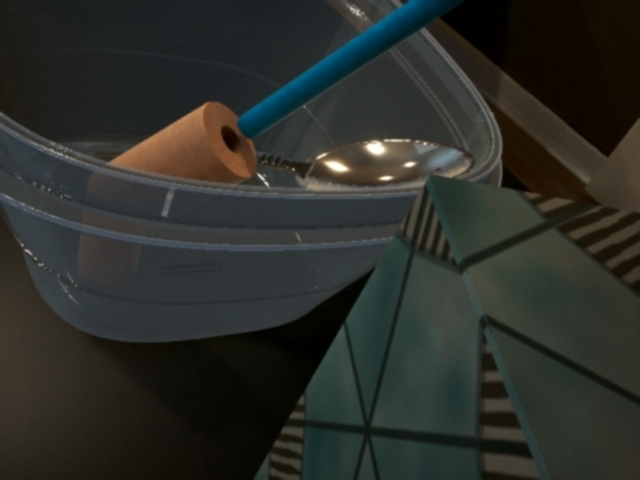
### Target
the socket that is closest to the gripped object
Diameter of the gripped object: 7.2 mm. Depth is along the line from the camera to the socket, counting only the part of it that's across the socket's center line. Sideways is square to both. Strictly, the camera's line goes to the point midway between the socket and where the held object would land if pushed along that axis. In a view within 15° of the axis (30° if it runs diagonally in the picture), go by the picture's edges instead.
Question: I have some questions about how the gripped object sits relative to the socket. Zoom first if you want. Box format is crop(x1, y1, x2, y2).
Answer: crop(190, 50, 330, 190)
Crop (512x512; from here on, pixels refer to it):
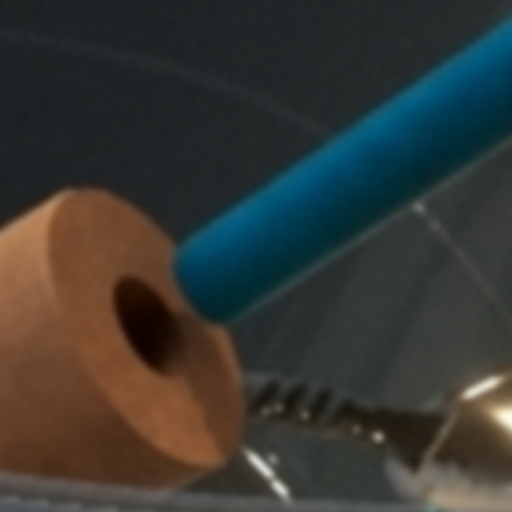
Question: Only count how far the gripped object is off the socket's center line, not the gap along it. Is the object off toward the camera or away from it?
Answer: away
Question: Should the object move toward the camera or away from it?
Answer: toward
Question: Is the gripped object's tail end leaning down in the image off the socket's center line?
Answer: No
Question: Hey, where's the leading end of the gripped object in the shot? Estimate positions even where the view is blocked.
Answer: [198, 290]
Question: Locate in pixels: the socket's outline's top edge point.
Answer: [121, 277]
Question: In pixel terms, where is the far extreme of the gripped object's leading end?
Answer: [216, 280]
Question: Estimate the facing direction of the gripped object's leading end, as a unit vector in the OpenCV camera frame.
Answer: [-0.79, 0.41, 0.46]
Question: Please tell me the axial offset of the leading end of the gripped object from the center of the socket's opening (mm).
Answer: 2
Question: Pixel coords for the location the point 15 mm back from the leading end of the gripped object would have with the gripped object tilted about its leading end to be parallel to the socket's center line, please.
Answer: [353, 202]
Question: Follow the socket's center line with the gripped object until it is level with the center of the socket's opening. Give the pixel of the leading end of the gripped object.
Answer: [175, 303]
